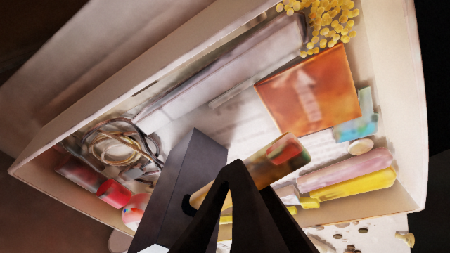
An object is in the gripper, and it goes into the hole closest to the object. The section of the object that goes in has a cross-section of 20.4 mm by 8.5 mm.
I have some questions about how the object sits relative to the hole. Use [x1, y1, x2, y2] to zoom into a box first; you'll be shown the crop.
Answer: [120, 83, 290, 253]
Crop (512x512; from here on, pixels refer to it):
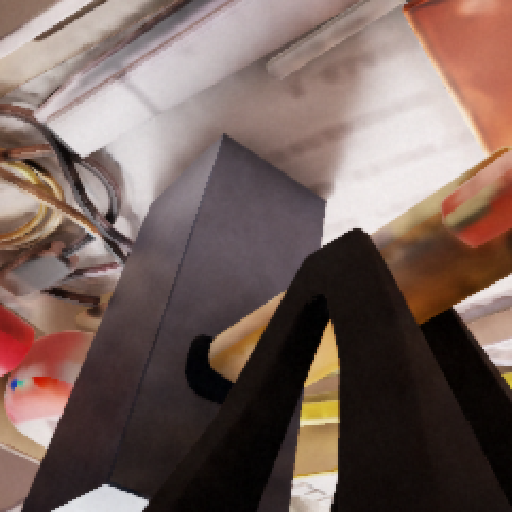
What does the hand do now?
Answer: Tilt the object's back end 8° toward the camera, pivoting on its leading end. Shift the object 4.8 mm away from the camera. Then push it straight in.
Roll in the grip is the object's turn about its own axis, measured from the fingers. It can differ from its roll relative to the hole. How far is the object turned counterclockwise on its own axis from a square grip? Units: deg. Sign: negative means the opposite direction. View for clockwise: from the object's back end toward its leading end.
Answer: -2
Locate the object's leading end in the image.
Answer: x=239, y=375
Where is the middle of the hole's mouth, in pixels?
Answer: x=234, y=378
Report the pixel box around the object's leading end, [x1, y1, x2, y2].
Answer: [204, 344, 272, 404]
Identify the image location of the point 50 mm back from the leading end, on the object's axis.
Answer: x=418, y=266
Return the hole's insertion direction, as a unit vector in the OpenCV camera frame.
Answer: [-0.64, 0.54, 0.54]
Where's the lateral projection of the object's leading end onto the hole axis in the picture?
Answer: x=255, y=367
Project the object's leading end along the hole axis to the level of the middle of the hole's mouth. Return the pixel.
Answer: x=218, y=387
